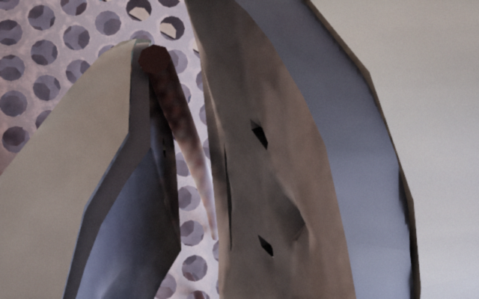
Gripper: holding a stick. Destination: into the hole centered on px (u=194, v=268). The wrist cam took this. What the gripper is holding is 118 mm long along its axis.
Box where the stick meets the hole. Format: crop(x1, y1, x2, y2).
crop(150, 130, 300, 280)
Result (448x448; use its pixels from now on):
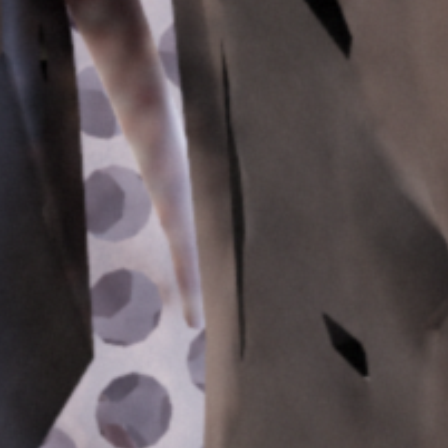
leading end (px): [198, 315]
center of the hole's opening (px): [133, 411]
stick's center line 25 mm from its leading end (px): [184, 275]
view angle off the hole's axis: 9 degrees
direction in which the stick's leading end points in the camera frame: [0.01, 0.30, 0.96]
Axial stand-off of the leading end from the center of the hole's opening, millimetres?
Unclear when looking along the axis: about 0 to 18 mm. A side view would help.
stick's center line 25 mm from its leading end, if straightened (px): [232, 336]
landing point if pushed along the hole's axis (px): [193, 312]
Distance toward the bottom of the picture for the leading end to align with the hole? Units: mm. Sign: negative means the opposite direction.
10.1
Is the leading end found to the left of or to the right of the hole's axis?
right
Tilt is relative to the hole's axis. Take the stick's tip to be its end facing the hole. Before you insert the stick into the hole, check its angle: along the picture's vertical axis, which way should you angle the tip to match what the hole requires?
Up
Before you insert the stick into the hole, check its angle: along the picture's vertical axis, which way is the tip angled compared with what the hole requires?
Down
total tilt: 16 degrees
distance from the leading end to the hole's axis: 11.9 mm
